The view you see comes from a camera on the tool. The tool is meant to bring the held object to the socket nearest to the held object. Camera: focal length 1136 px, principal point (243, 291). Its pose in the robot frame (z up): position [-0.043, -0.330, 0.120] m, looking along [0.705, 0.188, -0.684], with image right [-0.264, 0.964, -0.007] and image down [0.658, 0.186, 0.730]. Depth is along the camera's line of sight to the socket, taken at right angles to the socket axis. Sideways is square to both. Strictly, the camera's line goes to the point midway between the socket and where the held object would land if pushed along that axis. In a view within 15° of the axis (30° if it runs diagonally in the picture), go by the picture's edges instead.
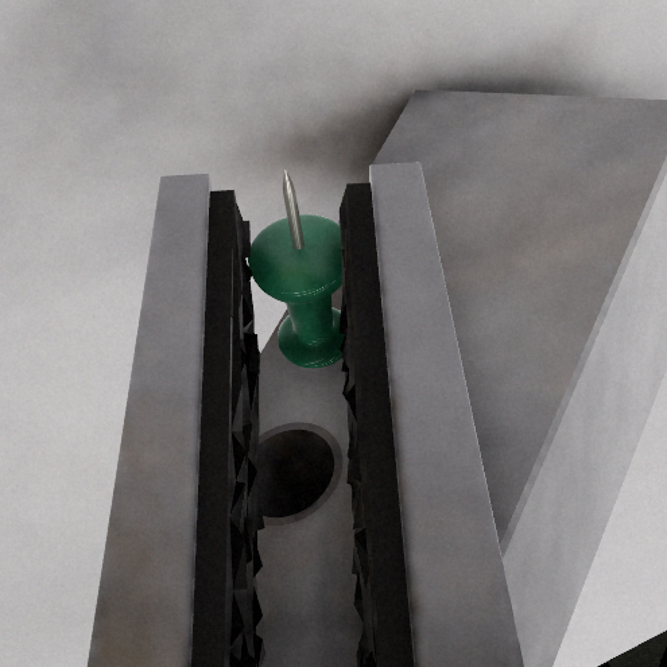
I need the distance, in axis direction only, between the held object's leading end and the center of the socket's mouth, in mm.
15 mm
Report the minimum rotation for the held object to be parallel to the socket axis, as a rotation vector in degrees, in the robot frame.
[2, -3, 14]
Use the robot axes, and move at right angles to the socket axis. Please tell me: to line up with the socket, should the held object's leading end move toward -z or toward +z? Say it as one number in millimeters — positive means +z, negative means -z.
3
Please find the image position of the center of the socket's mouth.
(286, 472)
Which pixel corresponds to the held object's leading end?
(315, 338)
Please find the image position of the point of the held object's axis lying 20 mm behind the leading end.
(287, 188)
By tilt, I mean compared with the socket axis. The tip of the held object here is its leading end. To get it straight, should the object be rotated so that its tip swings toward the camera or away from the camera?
Toward the camera
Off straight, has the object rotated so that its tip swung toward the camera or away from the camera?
Away from the camera
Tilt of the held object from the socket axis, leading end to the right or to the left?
Left
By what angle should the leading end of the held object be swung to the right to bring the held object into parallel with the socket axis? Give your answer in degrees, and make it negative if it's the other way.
11
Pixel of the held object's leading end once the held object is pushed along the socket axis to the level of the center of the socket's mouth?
(366, 426)
